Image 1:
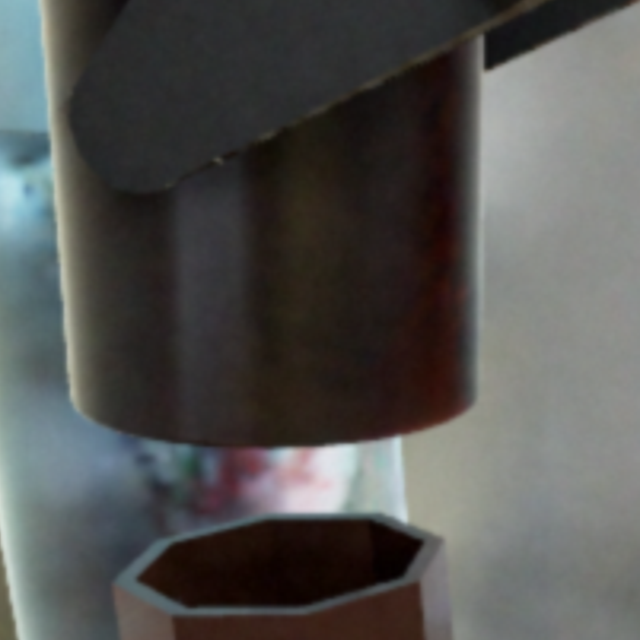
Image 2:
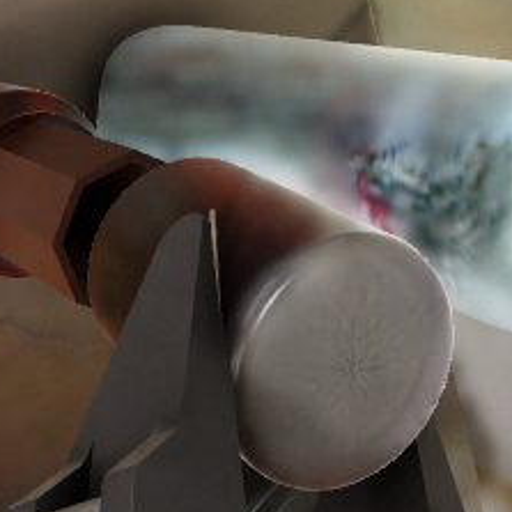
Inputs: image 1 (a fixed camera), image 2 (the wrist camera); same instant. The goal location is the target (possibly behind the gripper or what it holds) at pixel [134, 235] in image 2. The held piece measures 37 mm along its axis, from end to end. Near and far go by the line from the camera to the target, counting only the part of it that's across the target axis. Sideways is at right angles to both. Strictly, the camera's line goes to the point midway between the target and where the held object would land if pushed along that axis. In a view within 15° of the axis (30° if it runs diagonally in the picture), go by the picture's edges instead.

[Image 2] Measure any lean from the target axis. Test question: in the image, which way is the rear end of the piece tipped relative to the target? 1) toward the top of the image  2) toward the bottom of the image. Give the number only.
2
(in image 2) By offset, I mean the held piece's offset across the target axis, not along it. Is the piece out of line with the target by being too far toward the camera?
No
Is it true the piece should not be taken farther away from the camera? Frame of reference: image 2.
Yes
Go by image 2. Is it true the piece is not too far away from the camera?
No
